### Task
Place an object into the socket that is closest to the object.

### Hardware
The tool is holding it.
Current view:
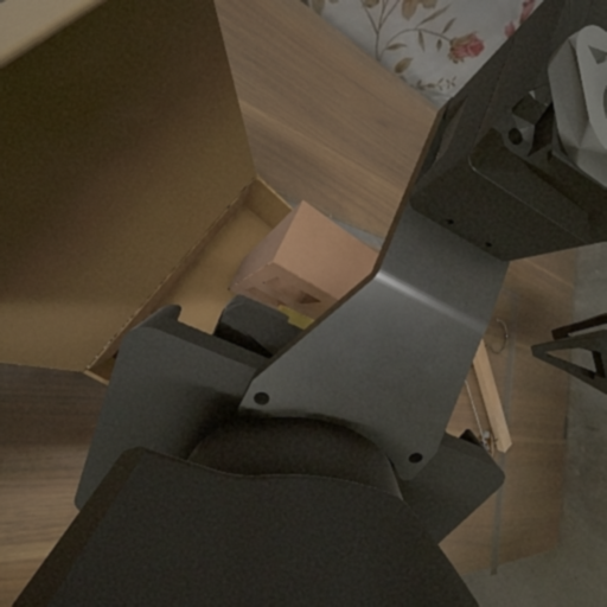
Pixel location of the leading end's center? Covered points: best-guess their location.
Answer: (303, 315)
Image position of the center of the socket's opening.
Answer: (290, 291)
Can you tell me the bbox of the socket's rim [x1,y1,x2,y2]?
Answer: [262, 276, 322, 304]
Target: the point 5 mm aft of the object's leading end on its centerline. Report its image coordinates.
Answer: (300, 322)
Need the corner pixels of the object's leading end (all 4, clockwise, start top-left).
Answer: (279, 304), (319, 322), (331, 328), (283, 306)
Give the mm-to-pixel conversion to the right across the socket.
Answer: 1.5
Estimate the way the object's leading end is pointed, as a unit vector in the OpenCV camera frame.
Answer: [0.42, -0.91, 0.03]
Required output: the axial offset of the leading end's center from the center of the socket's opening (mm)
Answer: 13
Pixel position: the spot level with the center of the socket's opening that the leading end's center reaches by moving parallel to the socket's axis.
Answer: (311, 296)
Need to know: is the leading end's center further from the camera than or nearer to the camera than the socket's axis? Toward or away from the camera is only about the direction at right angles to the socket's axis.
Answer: Nearer
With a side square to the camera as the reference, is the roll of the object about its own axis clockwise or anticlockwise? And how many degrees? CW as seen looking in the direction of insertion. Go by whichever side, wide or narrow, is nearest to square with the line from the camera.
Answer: 11 deg clockwise
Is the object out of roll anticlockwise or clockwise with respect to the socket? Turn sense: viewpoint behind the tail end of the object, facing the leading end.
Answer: Anticlockwise
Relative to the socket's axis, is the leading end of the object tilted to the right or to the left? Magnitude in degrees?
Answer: 1 deg right
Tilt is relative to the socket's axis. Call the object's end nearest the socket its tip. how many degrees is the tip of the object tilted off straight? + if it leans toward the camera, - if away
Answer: +11°
